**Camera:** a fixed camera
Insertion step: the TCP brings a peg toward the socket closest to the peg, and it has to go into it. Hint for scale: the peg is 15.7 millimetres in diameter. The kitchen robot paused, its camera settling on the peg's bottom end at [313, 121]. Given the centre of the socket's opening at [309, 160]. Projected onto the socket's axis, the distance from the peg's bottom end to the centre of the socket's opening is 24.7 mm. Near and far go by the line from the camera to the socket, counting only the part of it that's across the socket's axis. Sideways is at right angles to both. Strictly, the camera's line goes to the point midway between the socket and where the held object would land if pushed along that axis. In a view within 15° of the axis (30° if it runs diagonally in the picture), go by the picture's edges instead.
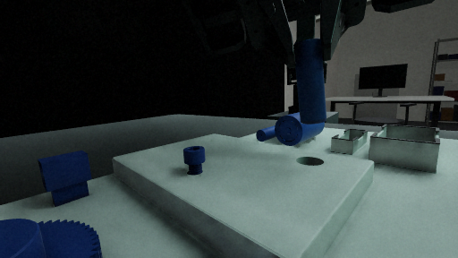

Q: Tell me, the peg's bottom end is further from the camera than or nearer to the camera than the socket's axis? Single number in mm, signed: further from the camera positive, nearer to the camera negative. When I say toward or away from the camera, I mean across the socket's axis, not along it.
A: +5.6
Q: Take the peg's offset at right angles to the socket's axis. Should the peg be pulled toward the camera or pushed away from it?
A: pulled
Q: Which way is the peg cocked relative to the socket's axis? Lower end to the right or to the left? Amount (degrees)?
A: 6 degrees right
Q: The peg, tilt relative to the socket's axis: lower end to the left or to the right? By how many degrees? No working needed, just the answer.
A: 6 degrees right
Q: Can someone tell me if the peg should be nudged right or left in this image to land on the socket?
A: It should be nudged left.
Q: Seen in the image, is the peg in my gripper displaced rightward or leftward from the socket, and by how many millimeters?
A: Rightward, 1.6 mm
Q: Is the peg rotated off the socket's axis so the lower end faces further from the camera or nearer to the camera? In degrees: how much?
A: 3 degrees further
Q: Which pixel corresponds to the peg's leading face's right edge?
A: [326, 120]
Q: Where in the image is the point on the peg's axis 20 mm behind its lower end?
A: [310, 90]
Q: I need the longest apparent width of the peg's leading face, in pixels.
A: 26
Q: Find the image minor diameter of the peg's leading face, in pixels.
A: 5
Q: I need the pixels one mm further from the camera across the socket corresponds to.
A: 0.5
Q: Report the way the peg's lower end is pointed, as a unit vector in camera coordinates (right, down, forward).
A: [0.16, 0.97, 0.20]
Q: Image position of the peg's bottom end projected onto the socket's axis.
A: [310, 122]
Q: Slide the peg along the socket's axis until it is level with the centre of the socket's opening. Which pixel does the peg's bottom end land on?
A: [312, 158]
